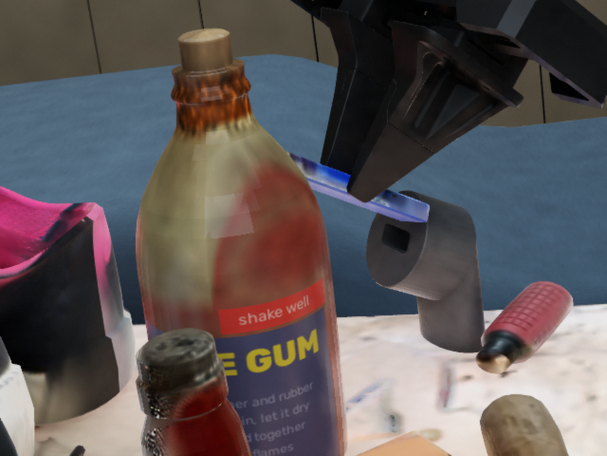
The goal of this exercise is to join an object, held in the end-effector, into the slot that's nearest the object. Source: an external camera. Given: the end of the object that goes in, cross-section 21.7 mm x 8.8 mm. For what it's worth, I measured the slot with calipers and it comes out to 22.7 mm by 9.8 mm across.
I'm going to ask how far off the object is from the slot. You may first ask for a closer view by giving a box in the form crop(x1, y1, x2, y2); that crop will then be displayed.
crop(250, 40, 540, 330)
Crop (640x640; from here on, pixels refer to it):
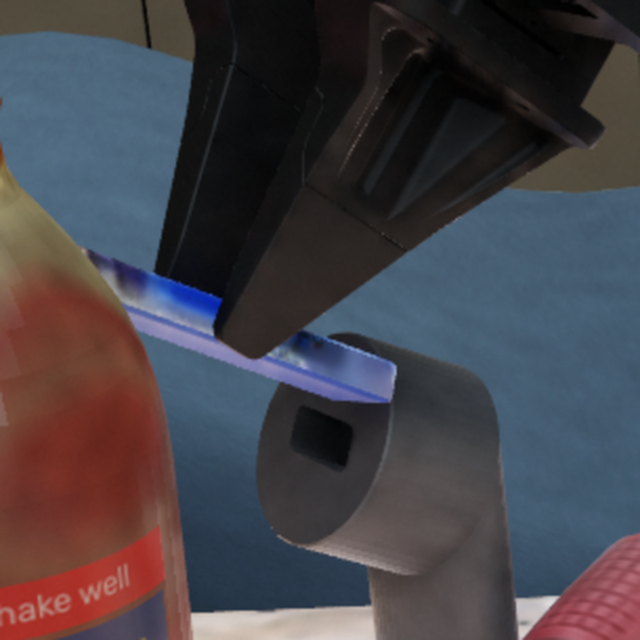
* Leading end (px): [368, 383]
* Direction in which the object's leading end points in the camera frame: [0.81, 0.28, 0.52]
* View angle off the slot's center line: 55°
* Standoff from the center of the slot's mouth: 2 mm
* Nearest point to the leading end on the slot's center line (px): [313, 435]
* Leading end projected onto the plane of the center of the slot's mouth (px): [376, 385]
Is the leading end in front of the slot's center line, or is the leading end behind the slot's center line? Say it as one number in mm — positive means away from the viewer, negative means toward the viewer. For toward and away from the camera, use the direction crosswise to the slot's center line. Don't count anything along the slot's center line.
-13
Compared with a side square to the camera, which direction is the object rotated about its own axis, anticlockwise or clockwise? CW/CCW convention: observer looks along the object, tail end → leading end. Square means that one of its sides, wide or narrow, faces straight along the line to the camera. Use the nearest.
Anticlockwise
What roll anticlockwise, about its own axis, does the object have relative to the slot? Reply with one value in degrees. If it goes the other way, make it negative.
11
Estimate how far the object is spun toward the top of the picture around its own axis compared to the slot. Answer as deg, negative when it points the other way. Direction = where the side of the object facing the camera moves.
11
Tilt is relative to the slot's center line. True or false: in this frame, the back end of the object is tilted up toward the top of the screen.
True
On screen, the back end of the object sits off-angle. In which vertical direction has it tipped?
Up
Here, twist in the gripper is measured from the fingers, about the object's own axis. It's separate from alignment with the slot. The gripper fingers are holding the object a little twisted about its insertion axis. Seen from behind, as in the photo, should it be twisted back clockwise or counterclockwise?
Clockwise
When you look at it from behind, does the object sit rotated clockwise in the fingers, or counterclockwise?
counterclockwise
